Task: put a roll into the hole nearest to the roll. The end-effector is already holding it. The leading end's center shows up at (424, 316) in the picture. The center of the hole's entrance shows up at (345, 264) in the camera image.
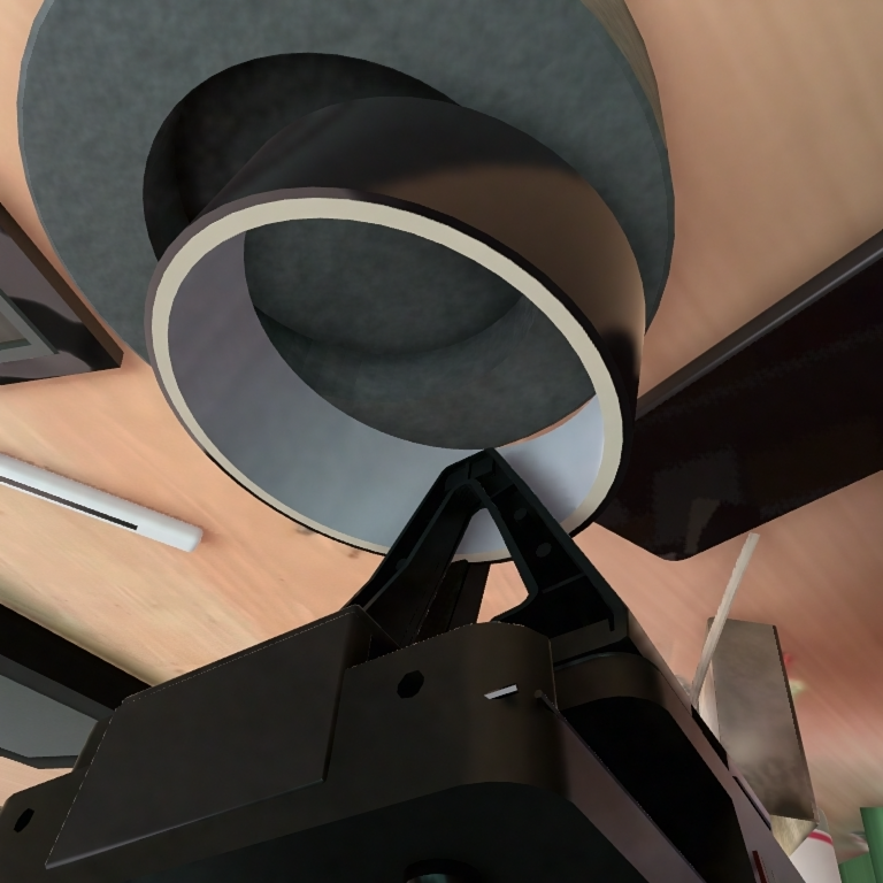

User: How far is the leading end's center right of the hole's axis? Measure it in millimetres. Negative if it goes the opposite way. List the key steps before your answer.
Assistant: Leading end at (424, 316), hole at (345, 264)
Gap along the axis ≈ 14.3 mm
Pushed straight in, it lands at (433, 272)
Its miss has a component of 87.7 px right
Scale that way ≈ 4.75 px/mm
Offset = 87.7 / 4.75 = 18.5 mm
Answer: 18.5
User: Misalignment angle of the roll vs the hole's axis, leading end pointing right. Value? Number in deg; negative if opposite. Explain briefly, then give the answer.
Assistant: Leading end at (424, 316)
30 mm back along its center line: (377, 421)
If it were straight, that would be at (399, 430)
The difference has a component of 23.7 px left
At about 5.81 px/mm, that's 23.7 / 5.81 = 4.1 mm
Its rear end leans asin(4.1 / 30) = 8° that way, so its leading end points right
Answer: 8
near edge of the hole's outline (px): (389, 66)
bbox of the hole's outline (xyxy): [142, 54, 546, 402]
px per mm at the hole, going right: 4.8
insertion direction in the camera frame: [0.13, -0.76, 0.64]
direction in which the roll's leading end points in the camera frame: [0.25, -0.71, 0.65]
